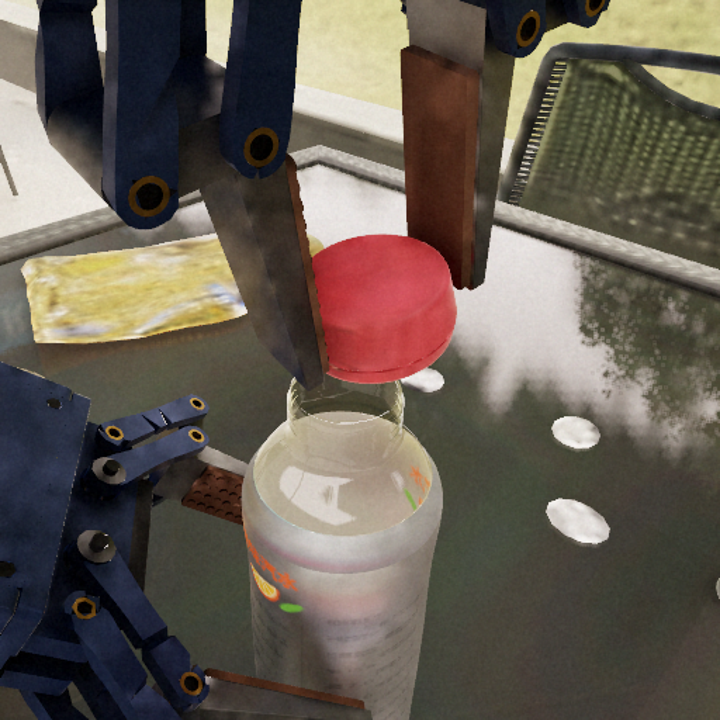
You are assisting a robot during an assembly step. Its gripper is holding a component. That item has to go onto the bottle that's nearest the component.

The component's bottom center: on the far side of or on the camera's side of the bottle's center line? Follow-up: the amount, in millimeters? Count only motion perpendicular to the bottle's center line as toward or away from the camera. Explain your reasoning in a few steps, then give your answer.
Bottom at x=378, y=333, bottle at x=346, y=388
Gap along the axis ≈ 18.1 mm
Pushed straight on, it lands at x=374, y=391
Its miss has a component of 1.6 px towards the camera
Scale that way ≈ 2.26 px/mm
Offset = 1.6 / 2.26 = 0.7 mm
Final answer: 0.7 mm to the camera's side
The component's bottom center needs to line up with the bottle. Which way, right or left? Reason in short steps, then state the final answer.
Bottom at x=378, y=333, bottle at x=346, y=388
Gap along the axis ≈ 18.1 mm
Pushed straight on, it lands at x=374, y=391
Its miss has a component of 28.2 px right
Scale that way ≈ 3.77 px/mm
Offset = 28.2 / 3.77 = 7.5 mm
Final answer: Left
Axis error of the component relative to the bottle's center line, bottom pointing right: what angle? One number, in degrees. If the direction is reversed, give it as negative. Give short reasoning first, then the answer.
Bottom at x=378, y=333
10 mm back along its center line: x=373, y=302
If it were straight, that would be at x=380, y=298
The difference has a component of 6.6 px left
At about 4.16 px/mm, that's 6.6 / 4.16 = 1.6 mm
Its upper end leans asin(1.6 / 10) = 9° that way, so its bottom points right
Final answer: 9
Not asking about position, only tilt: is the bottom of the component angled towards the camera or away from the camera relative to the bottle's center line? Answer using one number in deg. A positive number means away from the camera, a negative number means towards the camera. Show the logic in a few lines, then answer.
If it were straight, the component would be seen about 58° from end-on
It's seen about 49° from end-on
Its upper end leans 58 - 49 = 9° towards the camera, so its bottom points away from the camera
Final answer: 9
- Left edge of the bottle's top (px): x=289, y=385
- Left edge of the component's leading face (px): x=304, y=338
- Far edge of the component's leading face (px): x=377, y=287
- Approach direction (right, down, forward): [-0.04, 0.82, 0.56]
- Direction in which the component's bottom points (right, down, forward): [0.12, 0.72, 0.68]
